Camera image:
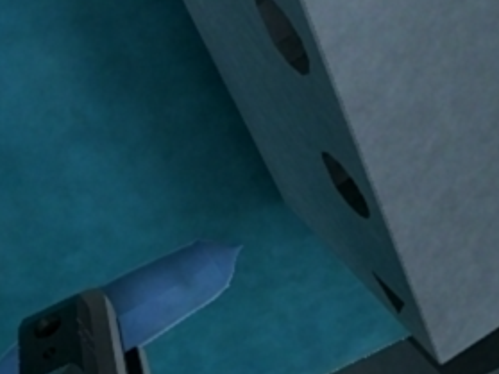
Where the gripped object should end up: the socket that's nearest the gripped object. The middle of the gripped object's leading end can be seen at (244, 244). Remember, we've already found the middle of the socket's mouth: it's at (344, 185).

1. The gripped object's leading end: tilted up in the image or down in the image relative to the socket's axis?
down
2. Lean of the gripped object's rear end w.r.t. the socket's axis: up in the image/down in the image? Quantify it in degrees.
up, 4 degrees
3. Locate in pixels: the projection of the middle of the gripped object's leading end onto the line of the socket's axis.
(249, 249)
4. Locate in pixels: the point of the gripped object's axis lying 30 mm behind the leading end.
(134, 308)
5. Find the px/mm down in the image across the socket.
4.4
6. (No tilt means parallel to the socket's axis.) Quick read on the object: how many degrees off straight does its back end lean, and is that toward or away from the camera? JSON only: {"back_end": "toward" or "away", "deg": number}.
{"back_end": "toward", "deg": 3}
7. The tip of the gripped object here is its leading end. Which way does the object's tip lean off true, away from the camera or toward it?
Away
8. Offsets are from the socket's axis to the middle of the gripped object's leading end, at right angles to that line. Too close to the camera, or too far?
Too far.
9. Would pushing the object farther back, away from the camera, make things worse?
Yes
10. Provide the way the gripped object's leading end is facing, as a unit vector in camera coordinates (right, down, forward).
[0.86, -0.50, 0.02]
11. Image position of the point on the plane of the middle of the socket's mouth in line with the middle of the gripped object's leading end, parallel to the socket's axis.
(336, 181)
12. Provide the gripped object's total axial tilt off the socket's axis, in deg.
5 degrees
